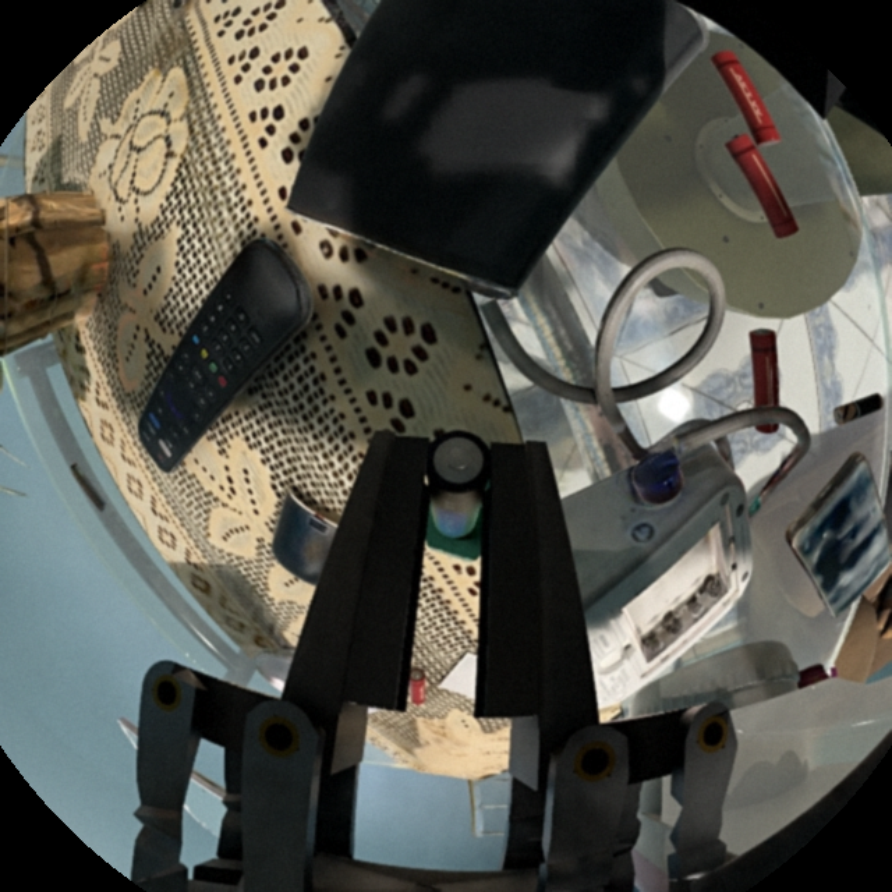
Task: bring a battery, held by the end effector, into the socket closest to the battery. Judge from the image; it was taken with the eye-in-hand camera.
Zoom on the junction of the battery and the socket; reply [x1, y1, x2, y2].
[400, 440, 540, 580]
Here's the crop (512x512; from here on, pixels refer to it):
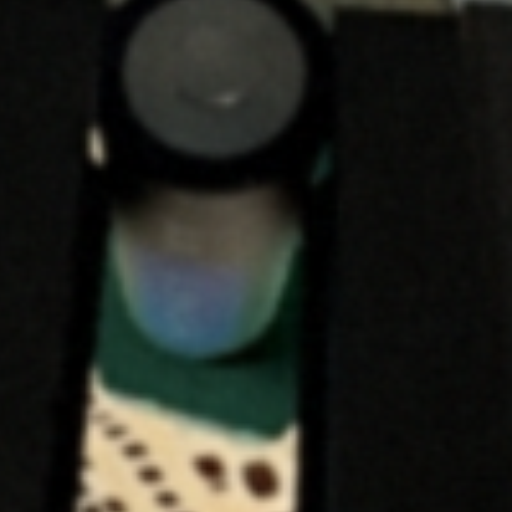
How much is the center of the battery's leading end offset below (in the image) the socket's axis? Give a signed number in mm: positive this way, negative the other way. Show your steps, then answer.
Leading end at [201, 281], socket at [234, 265]
Gap along the axis ≈ 1.3 mm
Pushed straight in, it lands at [201, 283]
Its miss has a component of 18.3 px toward the bottom of the picture
Scale that way ≈ 10.91 px/mm
Offset = 18.3 / 10.91 = 1.7 mm
So: +1.7
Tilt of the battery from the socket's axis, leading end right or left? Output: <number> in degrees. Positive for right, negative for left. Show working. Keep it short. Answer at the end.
Leading end at [201, 281]
50 mm back along its center line: [214, 62]
If it were straight, that would be at [209, 154]
The difference has a component of 6.3 px right
At about 18.49 px/mm, that's 6.3 / 18.49 = 0.3 mm
Its back end leans asin(0.3 / 50) = 0° that way
So: 0
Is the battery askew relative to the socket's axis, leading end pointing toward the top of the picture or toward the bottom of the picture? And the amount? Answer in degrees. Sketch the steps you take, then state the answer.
Leading end at [201, 281]
50 mm back along its center line: [214, 62]
If it were straight, that would be at [209, 154]
The difference has a component of 93.0 px toward the top of the picture
At about 17.83 px/mm, that's 93.0 / 17.83 = 5.2 mm
Its back end leans asin(5.2 / 50) = 6° that way, so its leading end points toward the bottom of the picture
So: Down, 6°
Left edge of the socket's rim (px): [131, 265]
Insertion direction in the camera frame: [0.02, 0.32, 0.95]
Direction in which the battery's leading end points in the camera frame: [0.01, 0.42, 0.91]
